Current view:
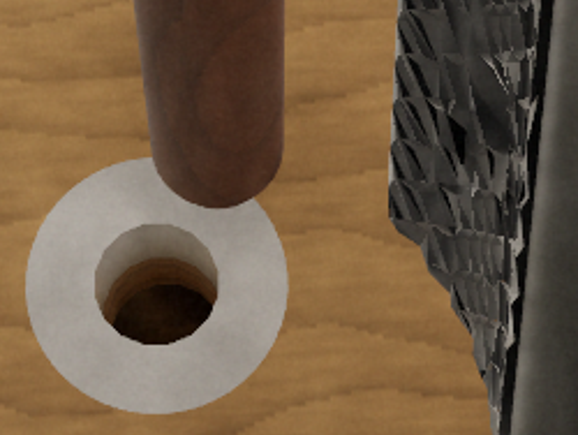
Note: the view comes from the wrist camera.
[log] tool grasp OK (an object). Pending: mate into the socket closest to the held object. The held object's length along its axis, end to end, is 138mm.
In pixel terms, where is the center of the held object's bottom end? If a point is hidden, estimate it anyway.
[218, 160]

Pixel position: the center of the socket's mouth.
[156, 284]

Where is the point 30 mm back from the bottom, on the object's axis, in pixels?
[210, 26]

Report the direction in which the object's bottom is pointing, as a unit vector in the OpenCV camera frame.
[0.06, 0.37, 0.93]

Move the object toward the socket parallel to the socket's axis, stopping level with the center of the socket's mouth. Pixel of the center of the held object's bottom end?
[224, 229]

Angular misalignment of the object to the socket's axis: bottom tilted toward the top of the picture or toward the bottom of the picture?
Down

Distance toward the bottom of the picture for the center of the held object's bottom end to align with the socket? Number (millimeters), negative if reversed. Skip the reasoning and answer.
5.1

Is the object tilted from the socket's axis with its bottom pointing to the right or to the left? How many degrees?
0°

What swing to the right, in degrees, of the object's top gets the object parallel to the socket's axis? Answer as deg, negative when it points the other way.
0

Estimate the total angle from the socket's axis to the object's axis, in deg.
4°
